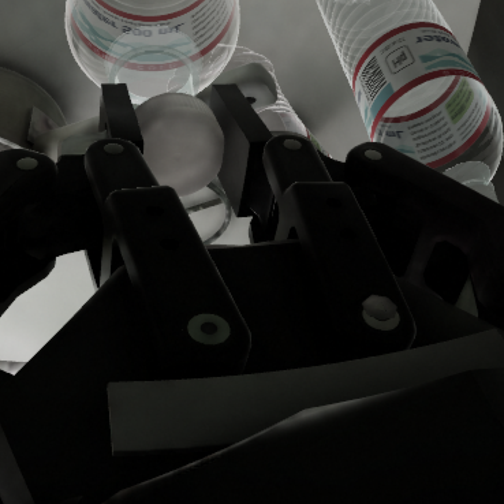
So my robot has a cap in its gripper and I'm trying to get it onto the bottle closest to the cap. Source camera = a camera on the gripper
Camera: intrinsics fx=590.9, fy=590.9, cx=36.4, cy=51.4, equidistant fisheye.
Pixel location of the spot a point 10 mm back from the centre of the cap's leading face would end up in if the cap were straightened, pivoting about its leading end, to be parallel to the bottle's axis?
(171, 164)

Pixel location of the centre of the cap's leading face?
(170, 137)

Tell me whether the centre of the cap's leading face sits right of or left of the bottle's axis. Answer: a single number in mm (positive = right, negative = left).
4

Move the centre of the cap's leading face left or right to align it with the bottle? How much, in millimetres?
4 mm left

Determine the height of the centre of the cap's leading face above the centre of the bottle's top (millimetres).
22

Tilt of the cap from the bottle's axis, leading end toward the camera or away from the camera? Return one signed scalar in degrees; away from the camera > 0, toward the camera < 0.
18.4

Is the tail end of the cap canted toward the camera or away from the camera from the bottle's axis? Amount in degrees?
18.4° toward

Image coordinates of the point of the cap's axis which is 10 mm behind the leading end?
(177, 154)

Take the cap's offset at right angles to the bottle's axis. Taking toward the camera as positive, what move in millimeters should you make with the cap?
1 mm

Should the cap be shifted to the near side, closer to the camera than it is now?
Yes

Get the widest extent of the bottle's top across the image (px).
92

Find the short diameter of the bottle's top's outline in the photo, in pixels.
69

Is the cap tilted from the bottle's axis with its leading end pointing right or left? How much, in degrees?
8.9° left

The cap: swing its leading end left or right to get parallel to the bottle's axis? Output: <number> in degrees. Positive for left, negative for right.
-8.9

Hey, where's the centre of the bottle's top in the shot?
(153, 84)

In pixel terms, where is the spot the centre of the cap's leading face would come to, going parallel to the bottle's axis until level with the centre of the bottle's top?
(168, 86)
